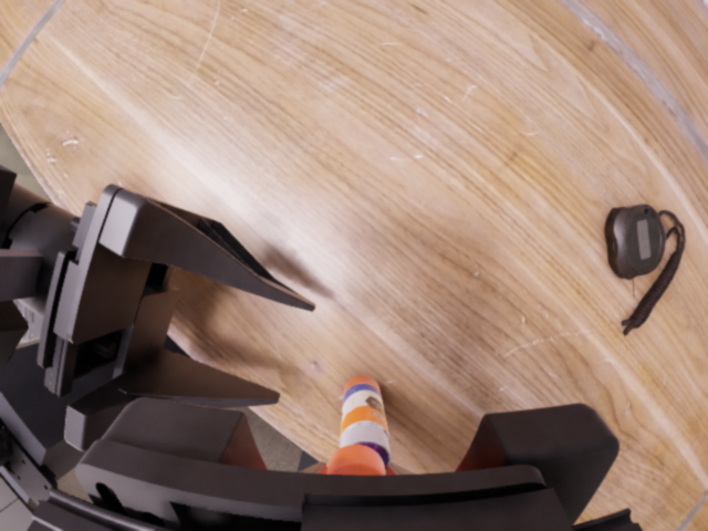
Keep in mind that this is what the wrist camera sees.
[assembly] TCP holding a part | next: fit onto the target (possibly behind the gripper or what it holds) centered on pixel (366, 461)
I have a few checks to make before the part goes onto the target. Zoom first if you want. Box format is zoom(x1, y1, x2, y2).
zoom(260, 390, 400, 530)
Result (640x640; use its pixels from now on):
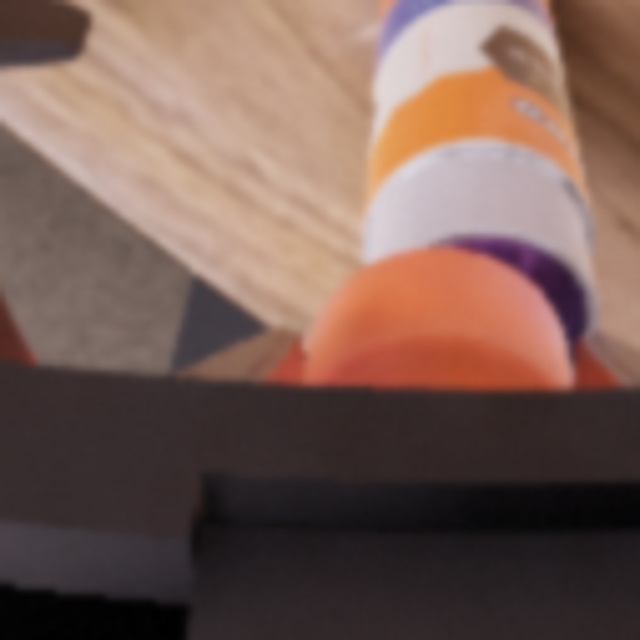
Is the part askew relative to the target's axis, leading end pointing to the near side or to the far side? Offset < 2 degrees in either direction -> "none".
far side
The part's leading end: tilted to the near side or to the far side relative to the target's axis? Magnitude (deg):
9.9 degrees to the far side
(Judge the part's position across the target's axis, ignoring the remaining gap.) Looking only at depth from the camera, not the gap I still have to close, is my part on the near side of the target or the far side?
It's on the far side.
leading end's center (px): (436, 365)
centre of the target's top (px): (484, 327)
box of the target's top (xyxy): [367, 229, 599, 418]
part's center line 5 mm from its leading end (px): (436, 384)
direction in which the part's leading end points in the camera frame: [0.00, 0.15, 0.99]
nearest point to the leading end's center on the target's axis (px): (485, 352)
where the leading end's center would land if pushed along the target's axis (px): (436, 340)
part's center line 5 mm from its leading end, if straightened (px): (437, 391)
